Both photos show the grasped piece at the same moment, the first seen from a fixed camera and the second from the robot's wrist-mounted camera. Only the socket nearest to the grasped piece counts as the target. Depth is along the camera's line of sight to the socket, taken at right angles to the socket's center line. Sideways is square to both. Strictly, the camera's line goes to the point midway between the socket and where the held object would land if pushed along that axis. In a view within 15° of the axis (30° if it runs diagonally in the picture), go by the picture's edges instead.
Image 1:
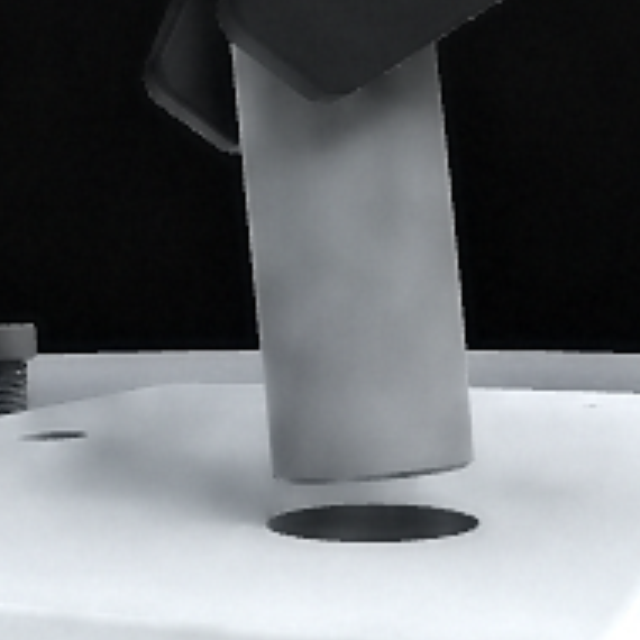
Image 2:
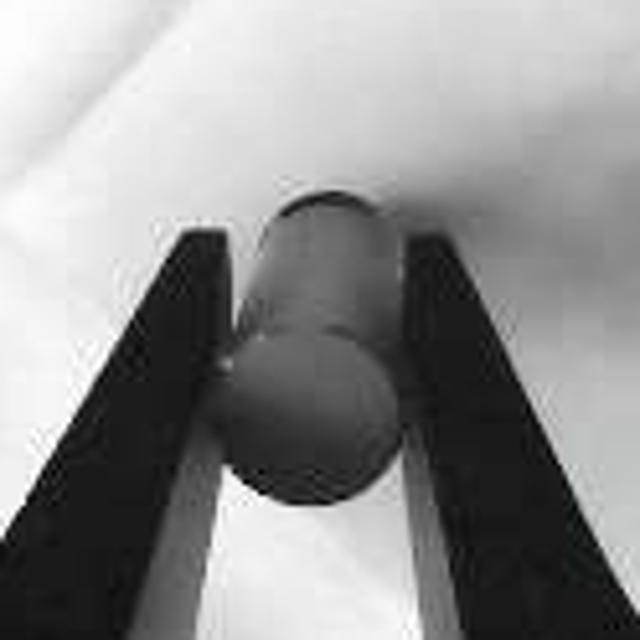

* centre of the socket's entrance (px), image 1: (372, 520)
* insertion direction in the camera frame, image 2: [0.13, -0.12, 0.98]
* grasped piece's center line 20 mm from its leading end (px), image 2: (320, 324)
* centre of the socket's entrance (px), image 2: (333, 265)
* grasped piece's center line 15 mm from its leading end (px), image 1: (356, 282)
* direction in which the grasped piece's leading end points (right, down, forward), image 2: [0.04, -0.08, 1.00]
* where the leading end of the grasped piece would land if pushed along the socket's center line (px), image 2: (331, 266)
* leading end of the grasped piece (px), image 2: (327, 276)
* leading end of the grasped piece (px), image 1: (373, 472)
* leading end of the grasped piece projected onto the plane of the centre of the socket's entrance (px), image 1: (374, 521)
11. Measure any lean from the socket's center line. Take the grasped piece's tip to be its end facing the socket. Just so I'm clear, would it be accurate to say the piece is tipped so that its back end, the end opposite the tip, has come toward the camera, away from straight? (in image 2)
Yes
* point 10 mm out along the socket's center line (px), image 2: (322, 290)
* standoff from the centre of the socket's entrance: 4 mm
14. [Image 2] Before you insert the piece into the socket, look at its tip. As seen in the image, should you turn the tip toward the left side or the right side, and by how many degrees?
The right side, 4 degrees
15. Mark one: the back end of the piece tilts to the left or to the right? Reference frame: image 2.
right
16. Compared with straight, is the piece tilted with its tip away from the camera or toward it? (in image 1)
It's tilted with its tip toward the camera.
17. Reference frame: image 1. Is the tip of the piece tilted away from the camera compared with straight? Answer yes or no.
no
